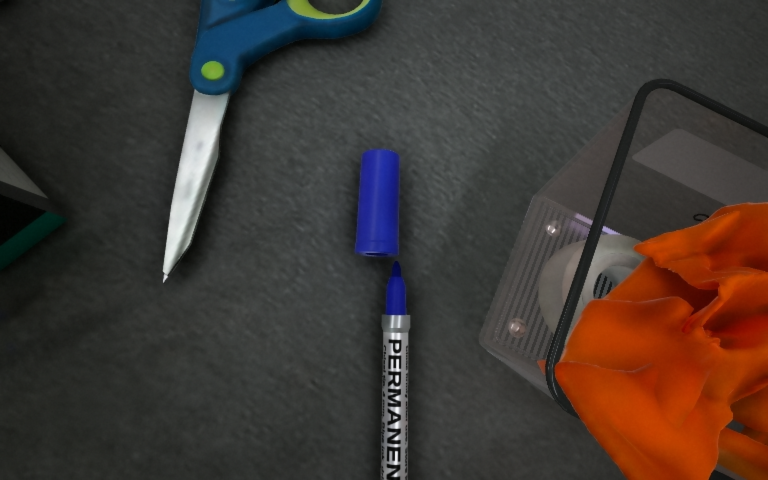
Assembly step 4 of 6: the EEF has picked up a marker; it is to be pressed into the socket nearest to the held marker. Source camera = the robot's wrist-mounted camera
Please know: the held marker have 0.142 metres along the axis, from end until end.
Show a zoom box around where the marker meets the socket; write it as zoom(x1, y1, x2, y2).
zoom(340, 240, 440, 340)
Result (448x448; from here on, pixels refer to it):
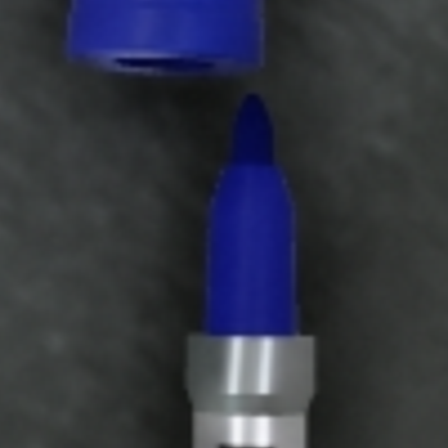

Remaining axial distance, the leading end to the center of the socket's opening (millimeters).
2.5 mm

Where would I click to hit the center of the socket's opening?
[164, 63]

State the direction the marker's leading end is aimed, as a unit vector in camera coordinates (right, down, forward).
[0.02, -0.98, 0.19]

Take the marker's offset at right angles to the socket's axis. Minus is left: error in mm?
8.7 mm

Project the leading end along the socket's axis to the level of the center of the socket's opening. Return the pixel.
[253, 69]

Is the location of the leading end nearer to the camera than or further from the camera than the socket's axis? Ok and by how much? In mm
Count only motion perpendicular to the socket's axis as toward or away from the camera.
Unclear from this view: somewhere between 2.0 mm nearer and 13.0 mm further. I'd look again from closer, or from another side.

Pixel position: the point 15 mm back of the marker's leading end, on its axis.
[251, 250]

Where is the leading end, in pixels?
[252, 95]

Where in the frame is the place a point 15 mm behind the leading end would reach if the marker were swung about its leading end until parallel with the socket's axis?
[247, 250]

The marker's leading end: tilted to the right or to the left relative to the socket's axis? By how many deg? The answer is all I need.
1° left
